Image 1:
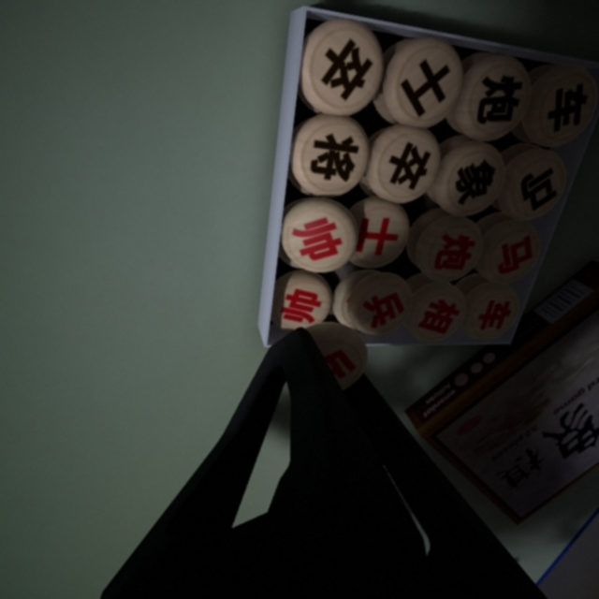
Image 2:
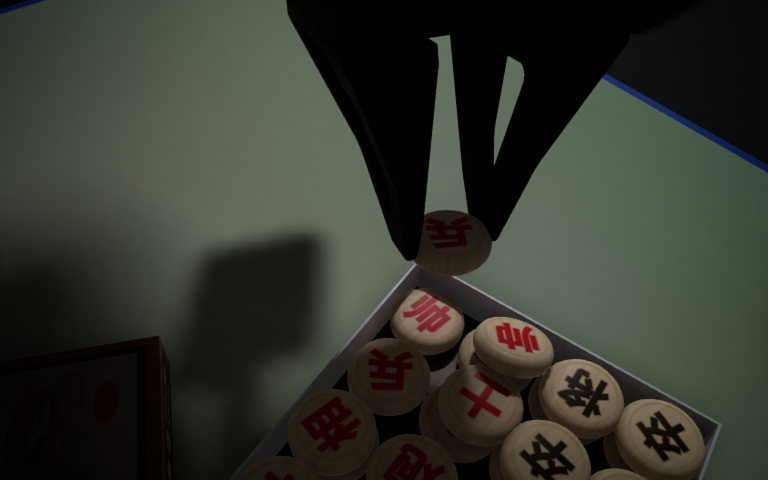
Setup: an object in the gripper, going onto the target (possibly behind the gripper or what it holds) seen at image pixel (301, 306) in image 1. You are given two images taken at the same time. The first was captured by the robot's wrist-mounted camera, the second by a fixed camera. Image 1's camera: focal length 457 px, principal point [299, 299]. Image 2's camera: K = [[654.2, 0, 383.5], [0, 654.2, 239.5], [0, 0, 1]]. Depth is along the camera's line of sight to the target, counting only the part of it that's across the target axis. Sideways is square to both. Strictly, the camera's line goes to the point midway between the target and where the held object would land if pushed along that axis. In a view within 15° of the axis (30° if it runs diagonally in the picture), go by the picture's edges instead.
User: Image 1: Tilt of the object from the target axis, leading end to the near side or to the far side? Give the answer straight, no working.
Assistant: Near side
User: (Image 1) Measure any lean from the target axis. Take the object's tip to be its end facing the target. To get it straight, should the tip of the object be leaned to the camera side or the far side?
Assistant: Lean it 4° to the far side.
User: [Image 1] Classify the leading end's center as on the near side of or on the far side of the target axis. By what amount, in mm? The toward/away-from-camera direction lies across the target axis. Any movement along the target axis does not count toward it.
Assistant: Near side, 2 mm
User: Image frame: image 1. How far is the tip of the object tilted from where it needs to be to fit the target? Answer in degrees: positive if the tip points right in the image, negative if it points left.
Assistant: +9°
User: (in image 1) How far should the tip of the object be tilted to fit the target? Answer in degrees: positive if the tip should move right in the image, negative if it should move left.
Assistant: -9°
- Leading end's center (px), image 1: [323, 350]
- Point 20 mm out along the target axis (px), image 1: [315, 332]
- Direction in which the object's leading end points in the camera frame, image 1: [-0.11, -0.56, 0.82]
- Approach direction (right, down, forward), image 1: [-0.23, -0.45, 0.86]
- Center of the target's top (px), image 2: [428, 314]
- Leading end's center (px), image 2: [447, 251]
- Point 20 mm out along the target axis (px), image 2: [434, 280]
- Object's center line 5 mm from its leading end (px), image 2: [448, 239]
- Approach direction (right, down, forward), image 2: [-0.05, 0.65, 0.76]
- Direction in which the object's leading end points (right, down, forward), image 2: [0.00, 0.76, 0.65]
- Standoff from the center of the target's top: 35 mm
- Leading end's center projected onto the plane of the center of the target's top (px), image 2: [435, 314]
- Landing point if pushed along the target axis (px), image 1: [298, 301]
